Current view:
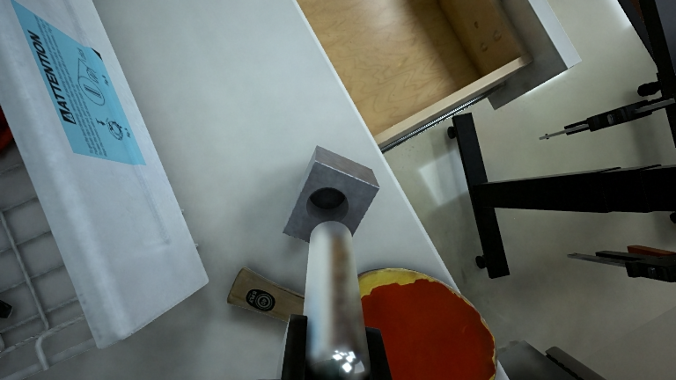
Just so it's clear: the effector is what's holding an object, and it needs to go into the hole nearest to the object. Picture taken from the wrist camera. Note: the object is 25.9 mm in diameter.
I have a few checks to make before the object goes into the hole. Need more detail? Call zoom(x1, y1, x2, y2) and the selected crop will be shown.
zoom(150, 100, 430, 380)
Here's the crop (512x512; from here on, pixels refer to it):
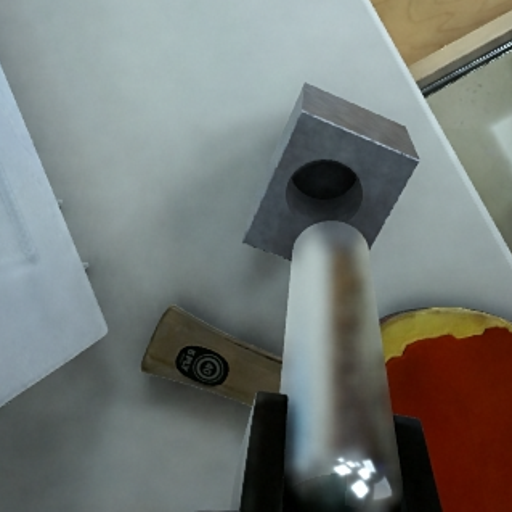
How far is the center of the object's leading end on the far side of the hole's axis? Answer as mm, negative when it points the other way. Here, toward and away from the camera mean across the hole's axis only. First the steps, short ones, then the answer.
Leading end at (330, 251), hole at (324, 195)
Gap along the axis ≈ 19.5 mm
Pushed straight in, it lands at (329, 222)
Its miss has a component of 28.0 px away from the camera
Scale that way ≈ 2.38 px/mm
Offset = 28.0 / 2.38 = 11.8 mm
Answer: 11.8
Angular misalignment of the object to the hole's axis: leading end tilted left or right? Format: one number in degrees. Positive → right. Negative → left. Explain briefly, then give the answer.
Leading end at (330, 251)
50 mm back along its center line: (333, 361)
If it were straight, that would be at (333, 359)
The difference has a component of 0.2 px right
At about 3.91 px/mm, that's 0.2 / 3.91 = 0.1 mm
Its rear end leans asin(0.1 / 50) = 0° that way
Answer: 0
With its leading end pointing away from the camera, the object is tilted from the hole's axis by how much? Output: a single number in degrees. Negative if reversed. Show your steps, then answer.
Leading end at (330, 251)
50 mm back along its center line: (333, 361)
If it were straight, that would be at (333, 359)
The difference has a component of 1.4 px away from the camera
At about 3.01 px/mm, that's 1.4 / 3.01 = 0.5 mm
Its rear end leans asin(0.5 / 50) = 1° that way, so its leading end points toward the camera
Answer: -1
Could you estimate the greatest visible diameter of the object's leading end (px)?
75 px
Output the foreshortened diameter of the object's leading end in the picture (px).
63 px
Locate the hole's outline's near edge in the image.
(323, 159)
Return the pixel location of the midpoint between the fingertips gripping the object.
(327, 435)
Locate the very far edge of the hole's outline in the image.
(325, 228)
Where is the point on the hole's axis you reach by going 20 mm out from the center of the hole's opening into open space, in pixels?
(324, 222)
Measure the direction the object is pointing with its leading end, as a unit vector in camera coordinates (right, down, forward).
[-0.04, -0.41, 0.91]
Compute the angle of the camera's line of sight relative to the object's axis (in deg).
34°
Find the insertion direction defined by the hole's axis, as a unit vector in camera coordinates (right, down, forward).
[-0.04, -0.40, 0.92]
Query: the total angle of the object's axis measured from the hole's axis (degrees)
1°
